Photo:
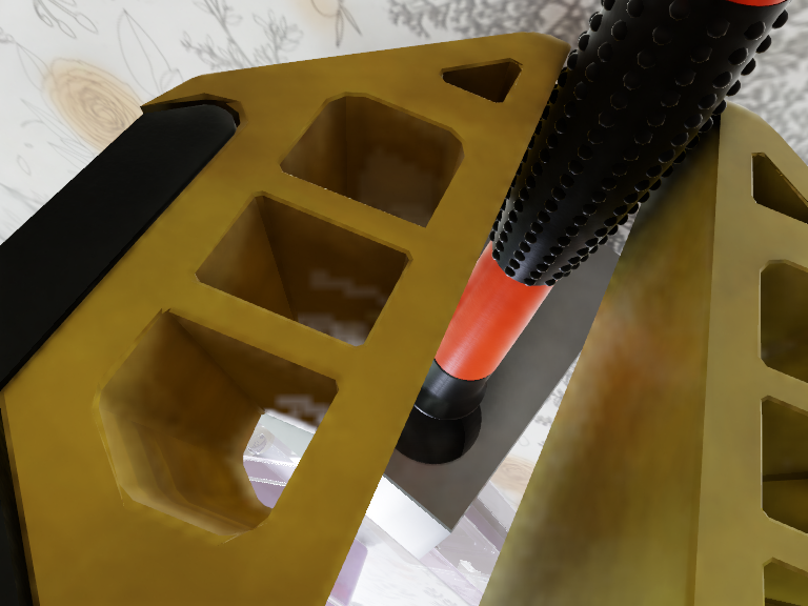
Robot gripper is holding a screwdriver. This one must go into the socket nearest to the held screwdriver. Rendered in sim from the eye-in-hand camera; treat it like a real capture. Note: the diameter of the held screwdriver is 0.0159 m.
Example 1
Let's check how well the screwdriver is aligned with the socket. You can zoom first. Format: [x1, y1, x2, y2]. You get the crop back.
[340, 200, 660, 520]
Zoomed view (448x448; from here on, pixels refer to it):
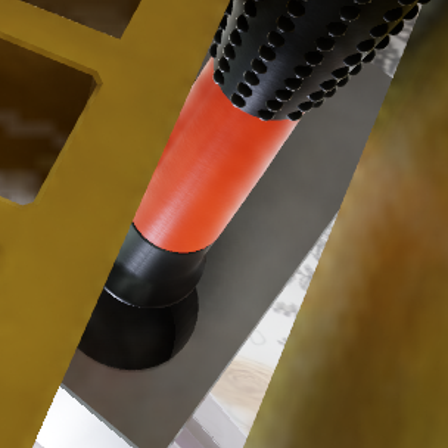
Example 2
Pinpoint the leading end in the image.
(144, 253)
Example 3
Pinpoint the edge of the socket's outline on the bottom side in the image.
(128, 370)
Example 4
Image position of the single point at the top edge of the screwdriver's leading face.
(143, 199)
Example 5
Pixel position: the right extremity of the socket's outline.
(198, 301)
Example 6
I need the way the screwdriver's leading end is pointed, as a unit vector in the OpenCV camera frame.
[-0.18, 0.44, 0.88]
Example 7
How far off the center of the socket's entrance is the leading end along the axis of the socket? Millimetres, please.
1.4 mm
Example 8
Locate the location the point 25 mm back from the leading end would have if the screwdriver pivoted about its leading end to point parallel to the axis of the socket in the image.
(198, 166)
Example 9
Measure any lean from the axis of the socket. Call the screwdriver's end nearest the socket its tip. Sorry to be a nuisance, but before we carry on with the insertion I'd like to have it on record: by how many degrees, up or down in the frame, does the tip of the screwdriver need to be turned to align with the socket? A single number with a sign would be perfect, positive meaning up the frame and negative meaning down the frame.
-3°
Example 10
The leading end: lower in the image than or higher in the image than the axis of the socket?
Higher
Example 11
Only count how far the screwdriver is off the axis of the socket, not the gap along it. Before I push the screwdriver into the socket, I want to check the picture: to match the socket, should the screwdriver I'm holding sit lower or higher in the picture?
lower
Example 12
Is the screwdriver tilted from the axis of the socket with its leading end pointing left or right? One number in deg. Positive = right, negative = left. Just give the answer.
1
